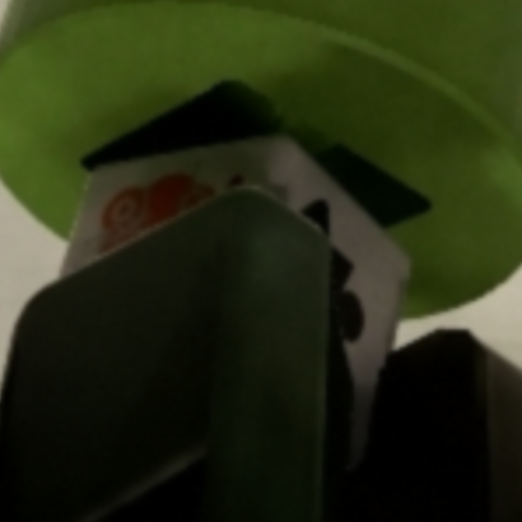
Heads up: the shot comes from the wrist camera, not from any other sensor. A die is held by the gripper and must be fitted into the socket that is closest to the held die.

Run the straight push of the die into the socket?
Not yet. Roll the die 17.0° counterclockwise, as seen from its tail end. Then guide it straight in.

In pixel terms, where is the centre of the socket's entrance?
(253,183)

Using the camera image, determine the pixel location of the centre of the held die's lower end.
(253,208)

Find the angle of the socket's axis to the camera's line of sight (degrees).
60.0°

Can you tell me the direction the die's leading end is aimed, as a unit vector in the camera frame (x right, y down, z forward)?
[0.21, -0.79, 0.58]

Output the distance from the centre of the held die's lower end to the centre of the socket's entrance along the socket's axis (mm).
1.8 mm

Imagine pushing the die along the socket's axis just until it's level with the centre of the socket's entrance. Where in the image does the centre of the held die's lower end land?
(258,184)
